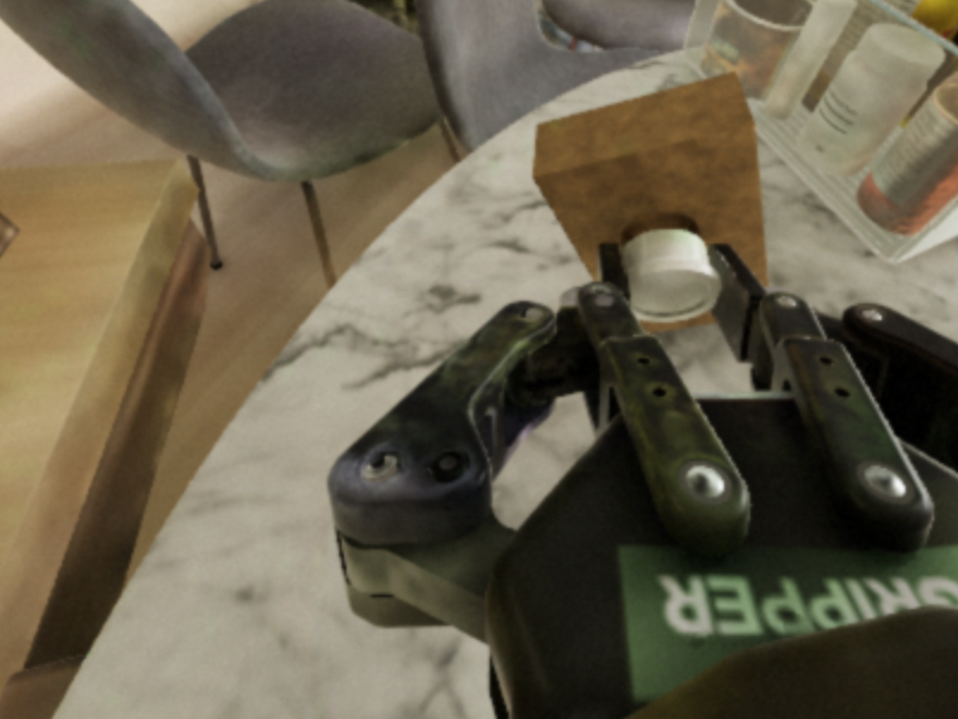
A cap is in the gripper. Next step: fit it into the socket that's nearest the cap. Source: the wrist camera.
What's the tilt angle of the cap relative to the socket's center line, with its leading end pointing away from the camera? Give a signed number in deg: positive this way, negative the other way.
-1.1
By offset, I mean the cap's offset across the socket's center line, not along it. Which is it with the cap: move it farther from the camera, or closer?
Move it farther from the camera, 14.3 mm.
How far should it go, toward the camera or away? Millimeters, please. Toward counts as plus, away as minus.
-14.3 mm
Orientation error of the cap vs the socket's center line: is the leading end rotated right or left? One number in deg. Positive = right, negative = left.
0.3
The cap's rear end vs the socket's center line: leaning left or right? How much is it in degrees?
Left, 0.3°
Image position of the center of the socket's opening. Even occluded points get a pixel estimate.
(660, 237)
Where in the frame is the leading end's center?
(663, 253)
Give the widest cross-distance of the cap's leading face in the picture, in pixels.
85 px
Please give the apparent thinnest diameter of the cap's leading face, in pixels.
46 px
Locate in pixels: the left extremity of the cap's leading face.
(621, 258)
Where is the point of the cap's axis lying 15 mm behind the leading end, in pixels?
(668, 293)
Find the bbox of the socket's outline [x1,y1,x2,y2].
[620, 212, 700, 259]
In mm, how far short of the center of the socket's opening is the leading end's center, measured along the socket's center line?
17.1 mm
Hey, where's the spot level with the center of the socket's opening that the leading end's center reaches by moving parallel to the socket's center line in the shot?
(657, 214)
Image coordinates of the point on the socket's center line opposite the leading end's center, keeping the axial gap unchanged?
(665, 275)
